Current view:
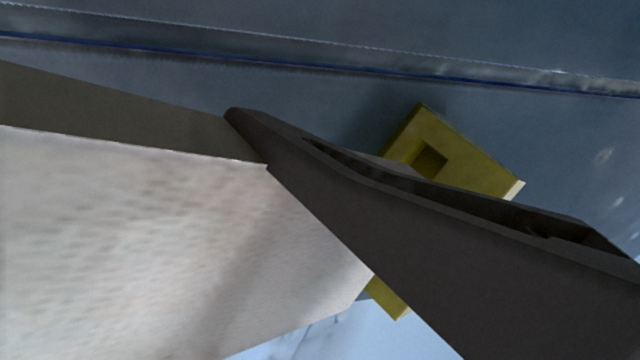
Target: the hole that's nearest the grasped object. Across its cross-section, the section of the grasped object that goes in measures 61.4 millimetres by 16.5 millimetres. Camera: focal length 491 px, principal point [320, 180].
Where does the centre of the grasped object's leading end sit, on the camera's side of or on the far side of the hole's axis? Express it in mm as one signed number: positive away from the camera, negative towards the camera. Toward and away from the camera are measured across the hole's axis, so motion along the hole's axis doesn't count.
-8

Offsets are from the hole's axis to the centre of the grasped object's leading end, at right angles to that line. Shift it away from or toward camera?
Away

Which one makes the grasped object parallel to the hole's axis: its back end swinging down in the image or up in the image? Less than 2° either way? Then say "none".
none

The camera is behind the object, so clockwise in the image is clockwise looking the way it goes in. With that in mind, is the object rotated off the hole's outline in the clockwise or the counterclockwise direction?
It's rotated off in the counterclockwise direction.

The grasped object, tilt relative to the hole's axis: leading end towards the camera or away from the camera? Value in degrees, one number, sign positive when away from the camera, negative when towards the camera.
-1
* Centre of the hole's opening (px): [392, 199]
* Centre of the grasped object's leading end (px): [376, 237]
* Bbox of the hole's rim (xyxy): [341, 136, 448, 260]
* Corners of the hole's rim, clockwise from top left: [418, 136], [448, 159], [367, 260], [341, 235]
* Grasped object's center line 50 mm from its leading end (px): [315, 245]
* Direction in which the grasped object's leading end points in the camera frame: [0.48, 0.06, 0.87]
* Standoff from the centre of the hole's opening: 43 mm
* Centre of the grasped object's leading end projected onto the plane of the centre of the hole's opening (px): [410, 233]
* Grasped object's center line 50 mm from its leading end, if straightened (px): [317, 246]
